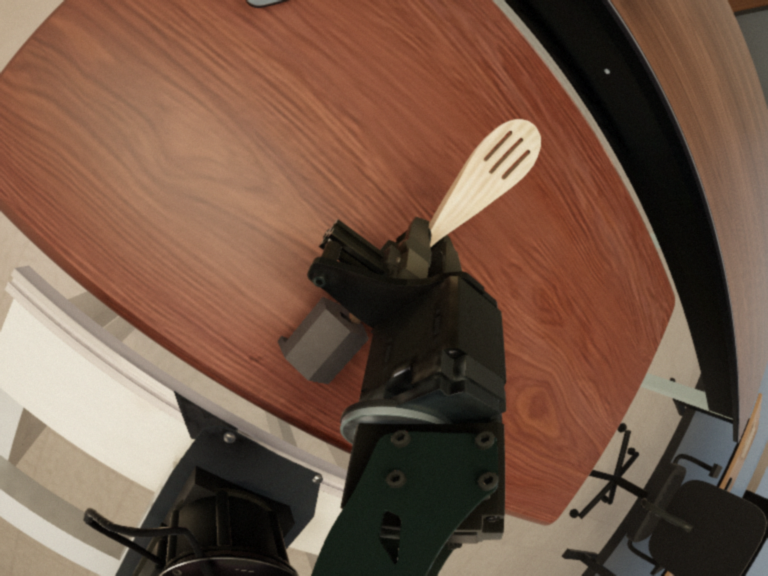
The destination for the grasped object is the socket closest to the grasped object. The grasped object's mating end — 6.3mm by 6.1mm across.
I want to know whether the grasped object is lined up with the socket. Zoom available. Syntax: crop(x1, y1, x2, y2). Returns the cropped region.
crop(290, 270, 390, 370)
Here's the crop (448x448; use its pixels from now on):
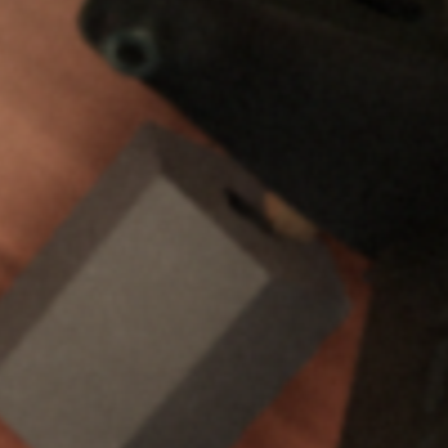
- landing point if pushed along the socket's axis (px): [279, 227]

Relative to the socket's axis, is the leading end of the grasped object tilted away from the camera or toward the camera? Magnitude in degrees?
away, 16°

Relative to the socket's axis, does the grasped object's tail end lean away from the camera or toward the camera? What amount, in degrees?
toward, 16°
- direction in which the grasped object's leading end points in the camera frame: [-0.63, 0.67, 0.40]
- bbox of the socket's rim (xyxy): [222, 184, 277, 241]

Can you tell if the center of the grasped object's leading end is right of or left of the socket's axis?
right

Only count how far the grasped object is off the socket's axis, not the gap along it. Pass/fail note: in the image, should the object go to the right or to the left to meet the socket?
To the left
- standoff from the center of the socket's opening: 1.1 mm
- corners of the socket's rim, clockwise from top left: [222, 184], [268, 216], [277, 241], [230, 208]
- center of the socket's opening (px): [249, 212]

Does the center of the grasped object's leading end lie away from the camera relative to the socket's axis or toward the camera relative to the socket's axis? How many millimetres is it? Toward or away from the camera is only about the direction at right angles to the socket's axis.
Can't tell exactly from this view: probably between 0.0 mm and 11.0 mm away. I'd look again from closer, or from another side.
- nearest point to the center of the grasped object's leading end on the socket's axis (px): [255, 206]

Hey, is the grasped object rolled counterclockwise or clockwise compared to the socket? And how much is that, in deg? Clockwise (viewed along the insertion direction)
Unclear from this view: somewhere between 23° clockwise and 20° counterclockwise. I'd look again from closer, or from another side.
